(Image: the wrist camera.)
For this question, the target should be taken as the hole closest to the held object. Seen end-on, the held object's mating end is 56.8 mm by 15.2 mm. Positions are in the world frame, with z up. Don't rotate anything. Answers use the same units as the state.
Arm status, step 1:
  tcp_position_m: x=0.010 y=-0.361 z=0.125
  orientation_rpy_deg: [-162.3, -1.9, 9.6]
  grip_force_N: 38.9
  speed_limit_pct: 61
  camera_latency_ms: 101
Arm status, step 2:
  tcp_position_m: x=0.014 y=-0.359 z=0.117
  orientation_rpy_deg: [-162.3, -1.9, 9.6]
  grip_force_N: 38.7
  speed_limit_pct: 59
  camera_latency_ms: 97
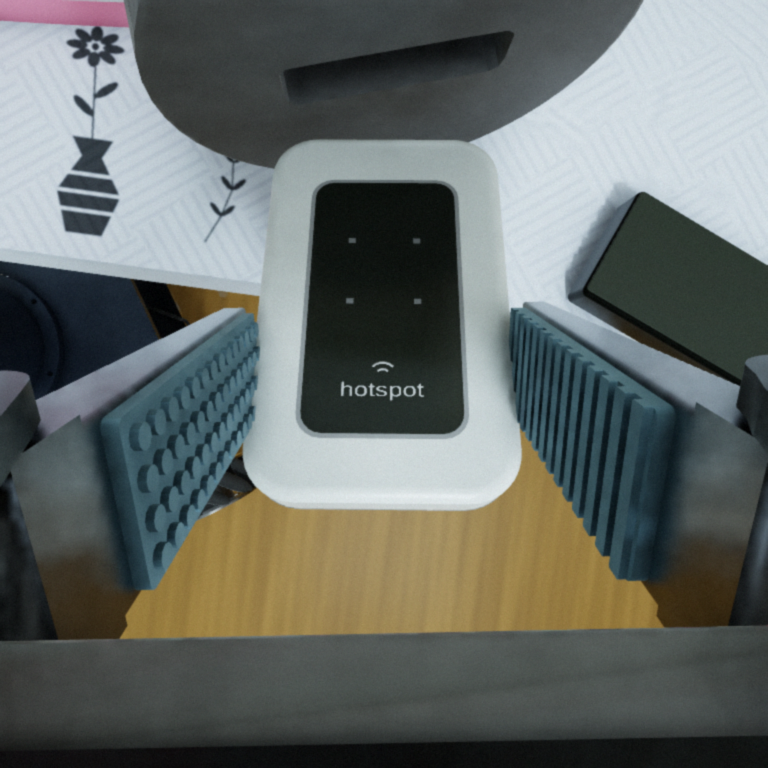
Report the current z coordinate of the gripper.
0.117
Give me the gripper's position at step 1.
x=0.010 y=-0.361 z=0.125
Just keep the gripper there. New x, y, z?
x=0.014 y=-0.359 z=0.117
